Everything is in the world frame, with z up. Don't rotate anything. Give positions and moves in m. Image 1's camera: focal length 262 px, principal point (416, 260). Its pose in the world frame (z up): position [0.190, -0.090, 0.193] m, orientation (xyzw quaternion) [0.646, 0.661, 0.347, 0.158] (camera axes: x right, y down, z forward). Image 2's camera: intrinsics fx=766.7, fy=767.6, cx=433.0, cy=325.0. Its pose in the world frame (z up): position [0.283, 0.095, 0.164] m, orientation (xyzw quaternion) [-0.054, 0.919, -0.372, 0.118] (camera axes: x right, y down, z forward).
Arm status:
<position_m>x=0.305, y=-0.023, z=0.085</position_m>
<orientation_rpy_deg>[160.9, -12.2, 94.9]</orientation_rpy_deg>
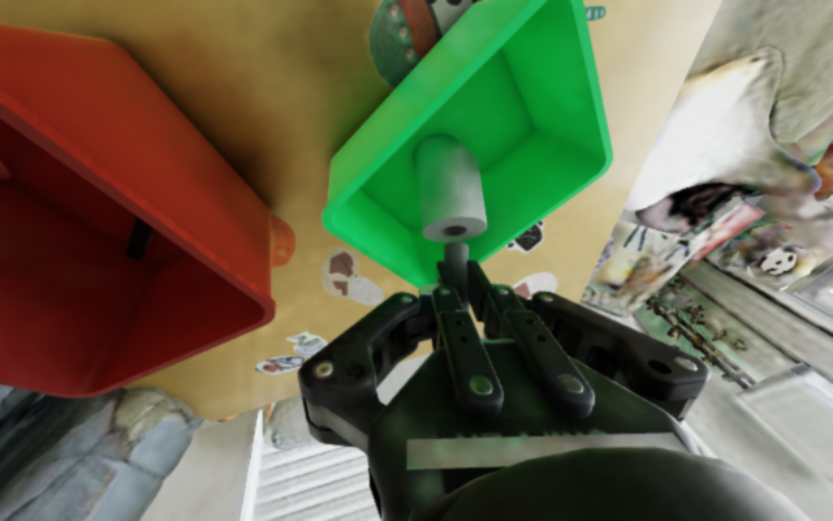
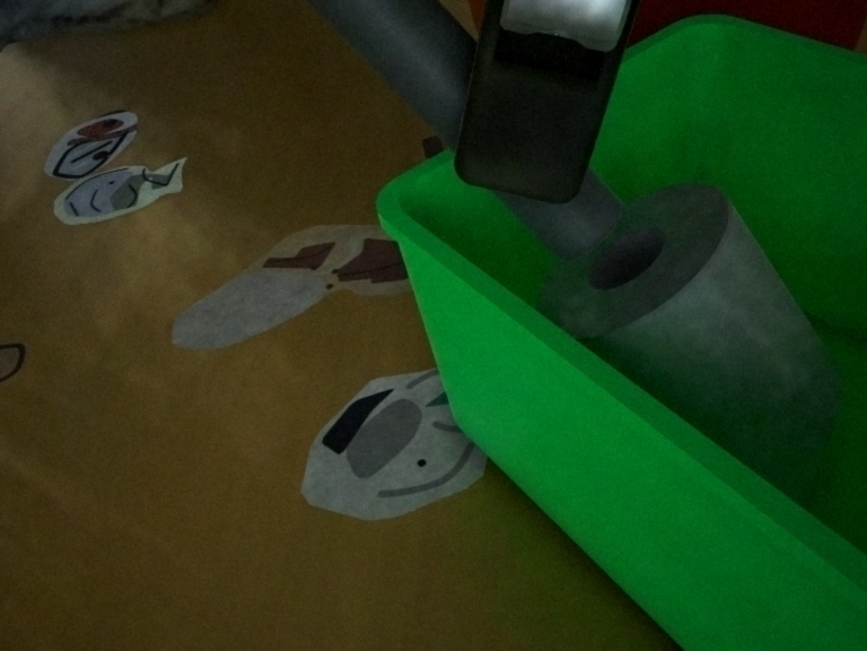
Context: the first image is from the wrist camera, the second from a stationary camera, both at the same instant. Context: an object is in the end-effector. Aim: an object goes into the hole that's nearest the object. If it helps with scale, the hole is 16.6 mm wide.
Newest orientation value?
[160.9, -12.2, 94.9]
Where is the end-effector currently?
x=0.305, y=-0.023, z=0.085
